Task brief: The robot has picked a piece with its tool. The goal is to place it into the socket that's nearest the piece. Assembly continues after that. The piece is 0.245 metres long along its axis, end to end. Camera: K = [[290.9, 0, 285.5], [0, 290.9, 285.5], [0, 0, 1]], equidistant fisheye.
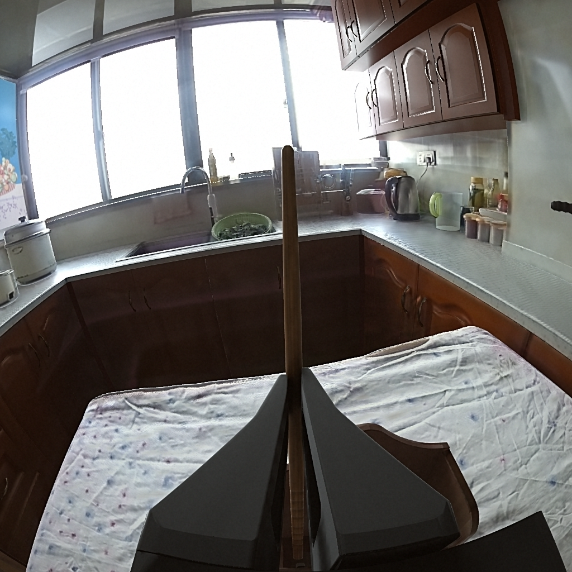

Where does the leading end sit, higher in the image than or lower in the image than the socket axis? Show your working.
Leading end at (298, 555), socket at (300, 566)
Gap along the axis ≈ 49.5 mm
Pushed straight in, it lands at (302, 568)
Its miss has a component of 1.6 px down in the image
Scale that way ≈ 0.98 px/mm
Offset = 1.6 / 0.98 = 1.6 mm
=> lower

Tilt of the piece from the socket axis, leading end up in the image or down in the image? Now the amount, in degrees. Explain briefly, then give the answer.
Leading end at (298, 555)
50 mm back along its center line: (297, 527)
If it were straight, that would be at (292, 536)
The difference has a component of 9.6 px up in the image
At about 1.41 px/mm, that's 9.6 / 1.41 = 6.8 mm
Its tail end leans asin(6.8 / 50) = 8° that way, so its leading end points down in the image
=> down, 8°
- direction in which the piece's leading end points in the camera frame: [0.03, 0.97, 0.25]
